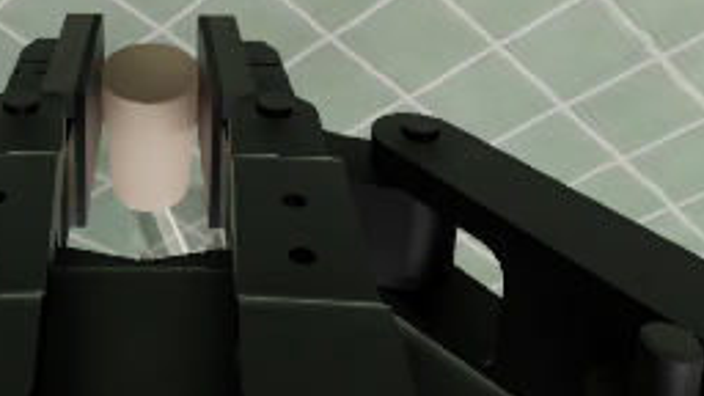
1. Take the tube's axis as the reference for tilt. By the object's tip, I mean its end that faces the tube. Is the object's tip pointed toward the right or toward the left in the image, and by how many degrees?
Toward the left, 15.9°
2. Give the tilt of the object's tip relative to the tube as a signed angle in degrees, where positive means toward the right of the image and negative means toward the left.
-15.9°
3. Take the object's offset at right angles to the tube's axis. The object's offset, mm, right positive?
-2 mm
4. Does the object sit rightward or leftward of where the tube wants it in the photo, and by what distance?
Leftward, 2 mm
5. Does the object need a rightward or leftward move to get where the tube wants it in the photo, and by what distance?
Rightward, 2 mm
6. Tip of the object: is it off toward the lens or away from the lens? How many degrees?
Toward the lens, 7.5°
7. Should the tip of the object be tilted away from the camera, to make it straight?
Yes
